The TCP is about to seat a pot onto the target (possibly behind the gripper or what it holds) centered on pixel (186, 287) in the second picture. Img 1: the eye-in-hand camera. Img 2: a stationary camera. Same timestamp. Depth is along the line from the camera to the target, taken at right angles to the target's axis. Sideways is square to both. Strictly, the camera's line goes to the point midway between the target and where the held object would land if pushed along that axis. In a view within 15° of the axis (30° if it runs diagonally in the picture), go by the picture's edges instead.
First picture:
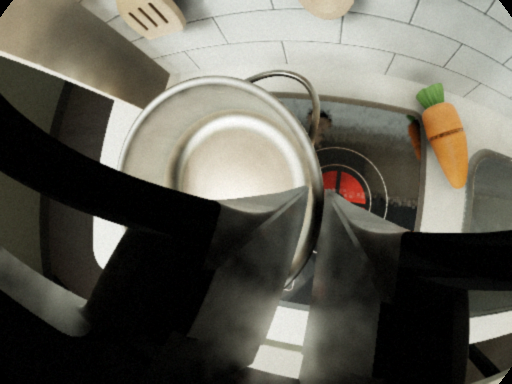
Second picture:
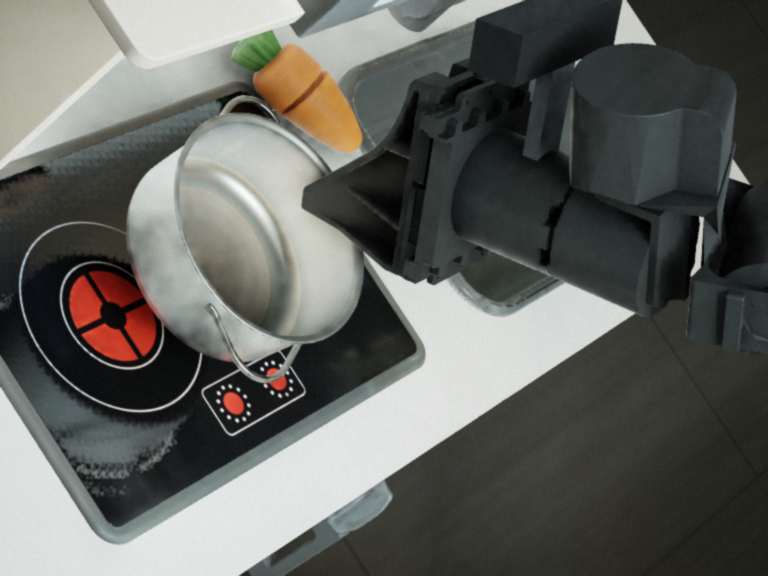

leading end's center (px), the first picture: (232, 190)
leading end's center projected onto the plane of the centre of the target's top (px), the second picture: (164, 298)
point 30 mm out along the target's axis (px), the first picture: (260, 194)
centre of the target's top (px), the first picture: (268, 195)
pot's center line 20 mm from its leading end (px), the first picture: (219, 193)
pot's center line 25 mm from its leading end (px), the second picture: (237, 246)
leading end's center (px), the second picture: (206, 263)
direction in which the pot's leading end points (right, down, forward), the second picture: [-0.68, 0.34, 0.65]

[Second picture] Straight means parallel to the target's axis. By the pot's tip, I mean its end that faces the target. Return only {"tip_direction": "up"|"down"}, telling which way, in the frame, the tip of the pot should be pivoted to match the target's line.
{"tip_direction": "down"}

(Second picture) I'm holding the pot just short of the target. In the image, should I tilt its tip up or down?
Down

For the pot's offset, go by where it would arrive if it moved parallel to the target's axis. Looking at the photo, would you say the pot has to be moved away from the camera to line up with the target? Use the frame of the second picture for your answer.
Yes
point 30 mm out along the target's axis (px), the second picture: (219, 260)
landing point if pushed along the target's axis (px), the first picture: (248, 192)

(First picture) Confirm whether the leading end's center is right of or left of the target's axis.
left

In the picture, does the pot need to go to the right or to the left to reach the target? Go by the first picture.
It needs to go to the right.
